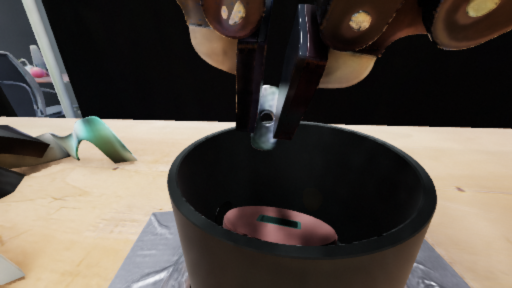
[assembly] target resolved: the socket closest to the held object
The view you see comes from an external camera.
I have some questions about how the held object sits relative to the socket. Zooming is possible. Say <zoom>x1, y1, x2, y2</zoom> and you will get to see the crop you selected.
<zoom>180, 70, 380, 270</zoom>
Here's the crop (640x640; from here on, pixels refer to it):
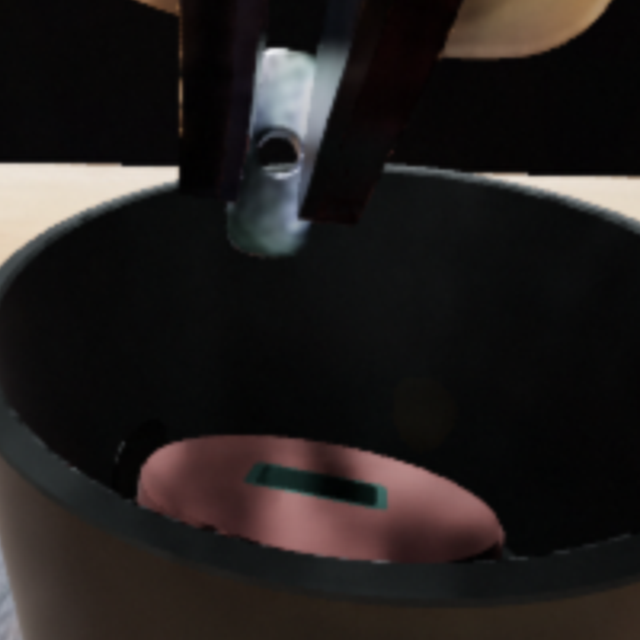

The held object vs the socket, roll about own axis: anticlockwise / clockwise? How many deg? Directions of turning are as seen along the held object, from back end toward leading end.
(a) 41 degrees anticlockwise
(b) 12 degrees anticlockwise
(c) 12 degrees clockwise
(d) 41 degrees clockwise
b

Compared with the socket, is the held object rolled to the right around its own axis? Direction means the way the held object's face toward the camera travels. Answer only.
yes

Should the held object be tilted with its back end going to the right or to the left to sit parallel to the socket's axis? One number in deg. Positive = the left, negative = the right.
+1

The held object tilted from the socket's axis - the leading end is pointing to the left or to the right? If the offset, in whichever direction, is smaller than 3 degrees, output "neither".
neither

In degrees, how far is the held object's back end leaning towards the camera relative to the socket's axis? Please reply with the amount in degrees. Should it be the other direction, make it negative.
-1

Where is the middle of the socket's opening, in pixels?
[317, 484]

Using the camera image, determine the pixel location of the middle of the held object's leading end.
[263, 256]

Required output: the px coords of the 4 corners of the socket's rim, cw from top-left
[265, 464], [376, 485], [376, 507], [253, 482]

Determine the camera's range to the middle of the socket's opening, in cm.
8.5 cm

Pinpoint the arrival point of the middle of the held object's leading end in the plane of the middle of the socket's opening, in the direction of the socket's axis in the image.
[236, 466]

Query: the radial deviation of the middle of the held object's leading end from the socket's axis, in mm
10.1 mm

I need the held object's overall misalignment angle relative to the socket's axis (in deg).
2 degrees
